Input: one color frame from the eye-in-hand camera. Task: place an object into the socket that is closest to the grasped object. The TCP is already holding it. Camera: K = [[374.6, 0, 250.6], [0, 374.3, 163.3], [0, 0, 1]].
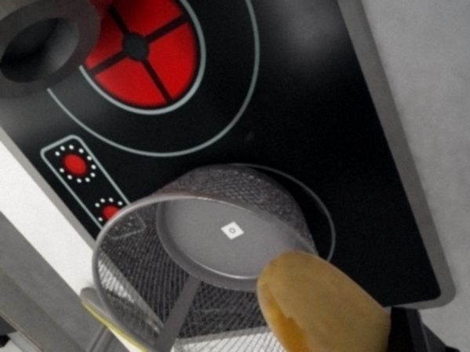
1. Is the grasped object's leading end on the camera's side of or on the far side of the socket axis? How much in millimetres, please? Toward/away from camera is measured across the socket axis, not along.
10.7 mm to the far side
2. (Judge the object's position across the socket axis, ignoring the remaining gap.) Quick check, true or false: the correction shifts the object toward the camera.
True
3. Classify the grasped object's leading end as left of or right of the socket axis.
right
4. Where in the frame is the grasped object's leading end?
(268, 263)
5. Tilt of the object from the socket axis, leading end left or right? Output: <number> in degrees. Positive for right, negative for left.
-5
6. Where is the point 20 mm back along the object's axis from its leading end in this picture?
(308, 302)
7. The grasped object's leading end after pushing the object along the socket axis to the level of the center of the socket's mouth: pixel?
(77, 48)
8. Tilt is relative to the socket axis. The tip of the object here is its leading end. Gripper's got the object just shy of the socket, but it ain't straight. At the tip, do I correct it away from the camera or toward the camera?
Away
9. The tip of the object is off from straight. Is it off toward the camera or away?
toward
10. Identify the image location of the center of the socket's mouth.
(42, 51)
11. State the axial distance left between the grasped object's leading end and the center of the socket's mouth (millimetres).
105.7
